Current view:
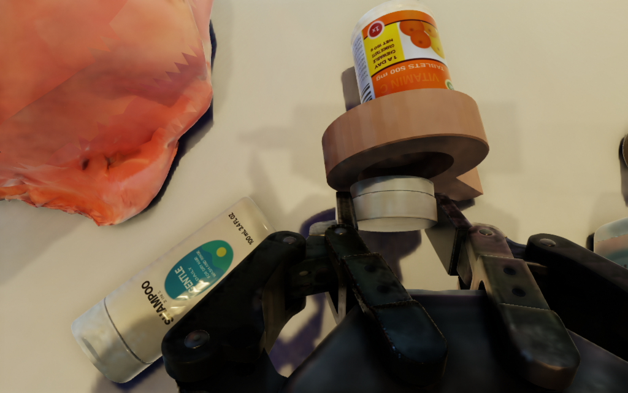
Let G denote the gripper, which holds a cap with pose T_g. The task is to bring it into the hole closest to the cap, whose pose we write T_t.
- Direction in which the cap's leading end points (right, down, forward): [0.01, -0.97, 0.25]
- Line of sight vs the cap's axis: 74.4 degrees
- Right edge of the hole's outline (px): (453, 161)
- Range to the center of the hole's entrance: 16.7 cm
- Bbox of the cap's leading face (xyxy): [350, 175, 433, 197]
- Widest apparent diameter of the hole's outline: 98 px
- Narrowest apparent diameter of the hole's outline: 30 px
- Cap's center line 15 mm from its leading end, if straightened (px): (396, 218)
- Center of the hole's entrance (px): (404, 171)
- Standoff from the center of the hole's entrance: 5 mm
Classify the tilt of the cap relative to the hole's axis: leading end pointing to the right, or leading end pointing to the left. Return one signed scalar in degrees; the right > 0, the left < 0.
7.6
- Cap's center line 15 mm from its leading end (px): (392, 219)
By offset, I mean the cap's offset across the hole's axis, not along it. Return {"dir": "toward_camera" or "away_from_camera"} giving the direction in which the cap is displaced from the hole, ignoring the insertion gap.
{"dir": "away_from_camera"}
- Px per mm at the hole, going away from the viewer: 0.7
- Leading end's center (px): (390, 187)
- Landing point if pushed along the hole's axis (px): (388, 177)
